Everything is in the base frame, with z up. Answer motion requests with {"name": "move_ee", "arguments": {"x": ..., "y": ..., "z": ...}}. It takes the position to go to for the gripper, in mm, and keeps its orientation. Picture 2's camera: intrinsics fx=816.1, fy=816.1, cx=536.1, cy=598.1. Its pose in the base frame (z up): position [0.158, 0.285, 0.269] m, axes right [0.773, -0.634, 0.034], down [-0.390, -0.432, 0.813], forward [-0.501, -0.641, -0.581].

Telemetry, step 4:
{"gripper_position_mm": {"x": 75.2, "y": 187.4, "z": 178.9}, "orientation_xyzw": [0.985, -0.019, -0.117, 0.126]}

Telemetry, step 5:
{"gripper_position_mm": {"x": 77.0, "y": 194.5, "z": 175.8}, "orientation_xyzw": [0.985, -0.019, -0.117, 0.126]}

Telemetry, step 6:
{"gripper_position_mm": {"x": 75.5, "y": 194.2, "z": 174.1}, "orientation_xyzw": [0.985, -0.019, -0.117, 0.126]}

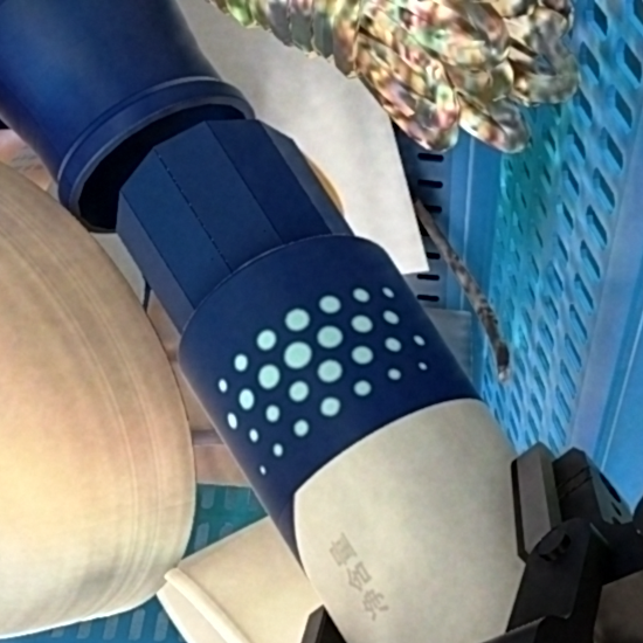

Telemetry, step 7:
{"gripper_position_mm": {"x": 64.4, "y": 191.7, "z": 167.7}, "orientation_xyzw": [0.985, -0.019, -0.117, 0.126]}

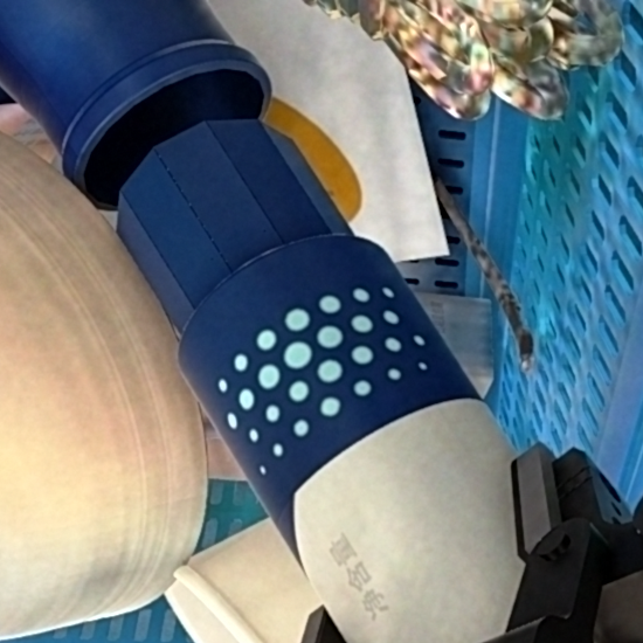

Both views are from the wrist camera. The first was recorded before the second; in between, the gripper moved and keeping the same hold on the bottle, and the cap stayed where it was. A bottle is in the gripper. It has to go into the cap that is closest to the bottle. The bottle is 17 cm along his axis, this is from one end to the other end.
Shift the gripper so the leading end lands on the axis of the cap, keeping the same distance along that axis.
{"name": "move_ee", "arguments": {"x": 61.5, "y": 188.7, "z": 163.1}}
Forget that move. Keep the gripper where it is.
{"name": "move_ee", "arguments": {"x": 64.4, "y": 191.7, "z": 167.7}}
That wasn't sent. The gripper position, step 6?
{"x": 75.5, "y": 194.2, "z": 174.1}
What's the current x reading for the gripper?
64.4
